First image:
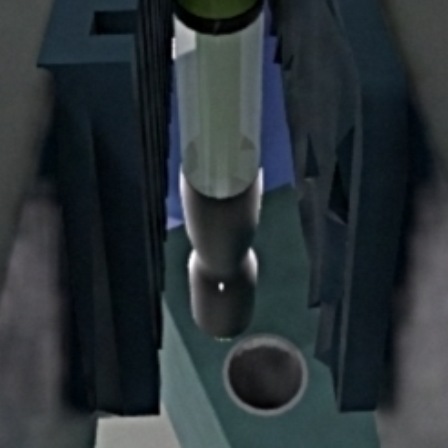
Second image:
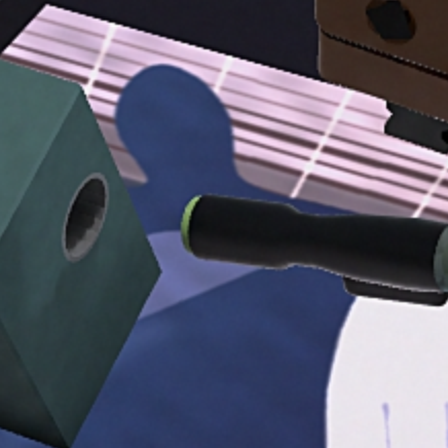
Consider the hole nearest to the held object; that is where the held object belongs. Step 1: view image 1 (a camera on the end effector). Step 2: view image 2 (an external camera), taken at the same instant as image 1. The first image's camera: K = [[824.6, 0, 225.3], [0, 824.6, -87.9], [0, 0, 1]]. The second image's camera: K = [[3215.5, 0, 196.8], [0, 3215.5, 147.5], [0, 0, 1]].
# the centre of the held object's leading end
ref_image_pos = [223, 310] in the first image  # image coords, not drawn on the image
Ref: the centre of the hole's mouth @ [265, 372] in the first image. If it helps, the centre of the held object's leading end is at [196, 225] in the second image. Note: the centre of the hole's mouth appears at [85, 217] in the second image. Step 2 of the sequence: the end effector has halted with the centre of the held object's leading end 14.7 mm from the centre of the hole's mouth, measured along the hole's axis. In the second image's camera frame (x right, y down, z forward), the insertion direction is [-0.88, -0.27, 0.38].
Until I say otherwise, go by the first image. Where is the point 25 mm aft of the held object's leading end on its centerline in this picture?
[222, 227]
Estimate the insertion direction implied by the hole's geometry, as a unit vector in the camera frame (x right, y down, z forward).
[0.02, 0.88, 0.48]
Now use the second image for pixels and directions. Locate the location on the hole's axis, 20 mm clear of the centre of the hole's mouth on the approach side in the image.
[209, 257]
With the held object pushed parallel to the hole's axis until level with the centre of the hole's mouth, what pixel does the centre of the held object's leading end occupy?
[106, 196]
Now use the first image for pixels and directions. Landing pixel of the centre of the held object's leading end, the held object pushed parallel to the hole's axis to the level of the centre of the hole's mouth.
[225, 370]
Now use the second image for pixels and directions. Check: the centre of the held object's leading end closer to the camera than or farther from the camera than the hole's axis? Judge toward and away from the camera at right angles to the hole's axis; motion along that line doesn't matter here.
Farther
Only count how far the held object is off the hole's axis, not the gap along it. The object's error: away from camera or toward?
Away from the camera.
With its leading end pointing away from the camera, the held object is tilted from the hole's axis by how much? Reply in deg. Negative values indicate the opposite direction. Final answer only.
9.0
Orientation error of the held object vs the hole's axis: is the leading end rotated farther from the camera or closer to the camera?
Farther
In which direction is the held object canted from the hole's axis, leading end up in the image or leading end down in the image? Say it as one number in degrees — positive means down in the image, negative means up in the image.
8.9
